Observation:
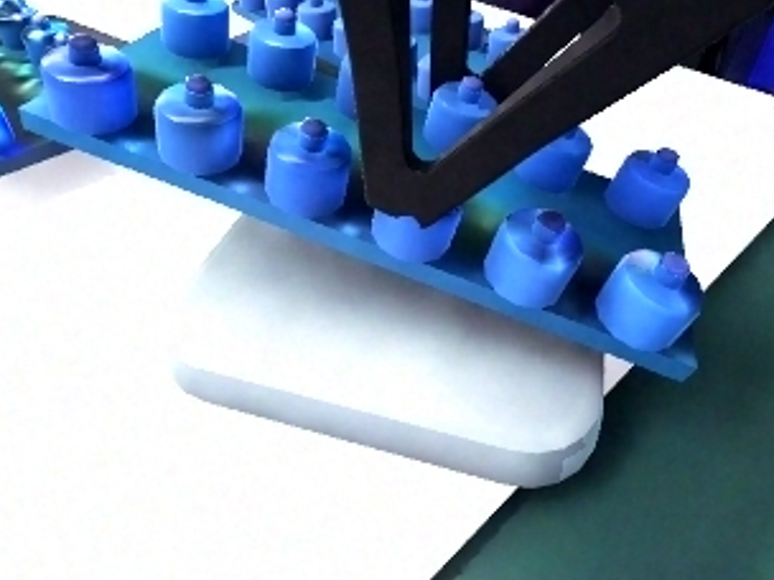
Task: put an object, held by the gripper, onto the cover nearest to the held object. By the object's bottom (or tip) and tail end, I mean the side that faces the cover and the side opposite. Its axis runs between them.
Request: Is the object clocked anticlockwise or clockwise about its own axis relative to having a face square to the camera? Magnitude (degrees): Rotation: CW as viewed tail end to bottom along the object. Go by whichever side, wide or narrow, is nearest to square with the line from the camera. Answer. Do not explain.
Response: 10.5° clockwise
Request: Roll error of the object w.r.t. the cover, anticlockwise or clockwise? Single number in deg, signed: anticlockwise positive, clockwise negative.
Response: -0.7
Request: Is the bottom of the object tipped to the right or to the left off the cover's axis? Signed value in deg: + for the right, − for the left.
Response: -12.2
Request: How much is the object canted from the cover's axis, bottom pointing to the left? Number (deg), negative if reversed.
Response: +12.2
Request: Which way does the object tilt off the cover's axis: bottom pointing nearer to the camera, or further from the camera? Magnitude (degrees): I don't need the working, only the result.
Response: 3.5° further
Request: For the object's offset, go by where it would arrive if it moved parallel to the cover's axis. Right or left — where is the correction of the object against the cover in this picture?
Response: Right
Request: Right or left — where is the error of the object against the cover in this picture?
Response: Left
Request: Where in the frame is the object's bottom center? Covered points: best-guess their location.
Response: (382, 178)
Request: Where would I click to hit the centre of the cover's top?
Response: (412, 243)
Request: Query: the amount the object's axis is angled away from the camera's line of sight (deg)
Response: 51.4
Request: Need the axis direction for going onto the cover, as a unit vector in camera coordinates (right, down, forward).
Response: [-0.01, 0.76, 0.65]
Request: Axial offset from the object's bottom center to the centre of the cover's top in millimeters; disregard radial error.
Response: 24 mm
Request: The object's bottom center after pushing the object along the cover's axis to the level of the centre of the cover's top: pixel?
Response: (384, 244)
